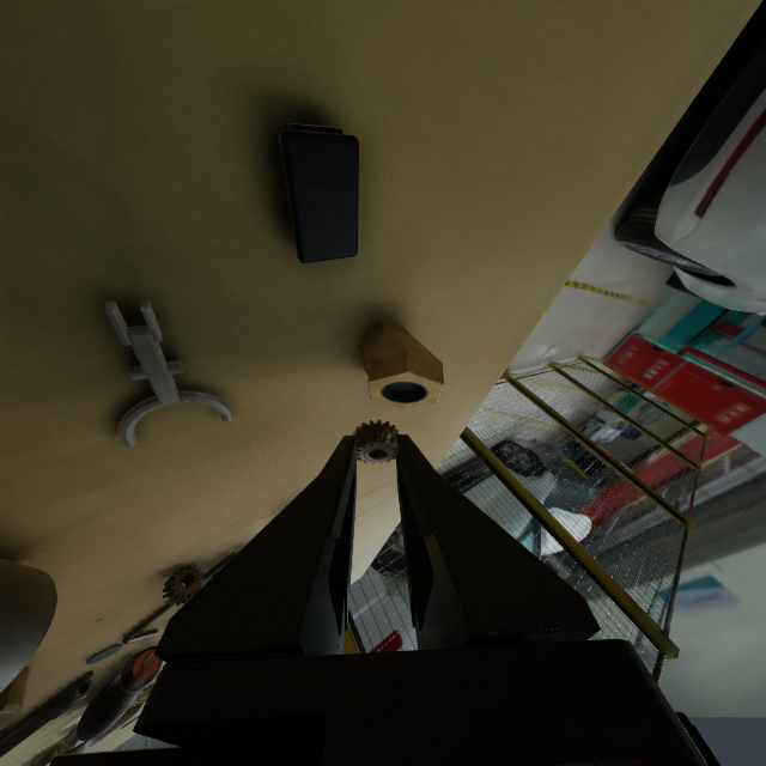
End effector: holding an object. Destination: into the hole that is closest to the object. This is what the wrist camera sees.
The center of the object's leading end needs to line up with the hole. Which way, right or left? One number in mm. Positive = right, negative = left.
+13

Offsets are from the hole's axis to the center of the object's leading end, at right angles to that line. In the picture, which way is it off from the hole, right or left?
left

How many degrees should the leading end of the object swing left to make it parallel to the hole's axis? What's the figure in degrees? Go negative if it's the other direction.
-5

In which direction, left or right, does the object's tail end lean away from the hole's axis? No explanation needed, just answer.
right

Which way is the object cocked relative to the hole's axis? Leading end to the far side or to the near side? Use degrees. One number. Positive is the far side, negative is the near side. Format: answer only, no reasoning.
+16
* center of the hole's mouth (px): (404, 393)
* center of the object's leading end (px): (375, 433)
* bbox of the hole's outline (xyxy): [383, 382, 426, 402]
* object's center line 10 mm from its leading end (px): (376, 452)
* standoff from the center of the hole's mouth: 21 mm
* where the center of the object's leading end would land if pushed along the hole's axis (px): (378, 392)
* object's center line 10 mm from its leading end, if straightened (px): (374, 454)
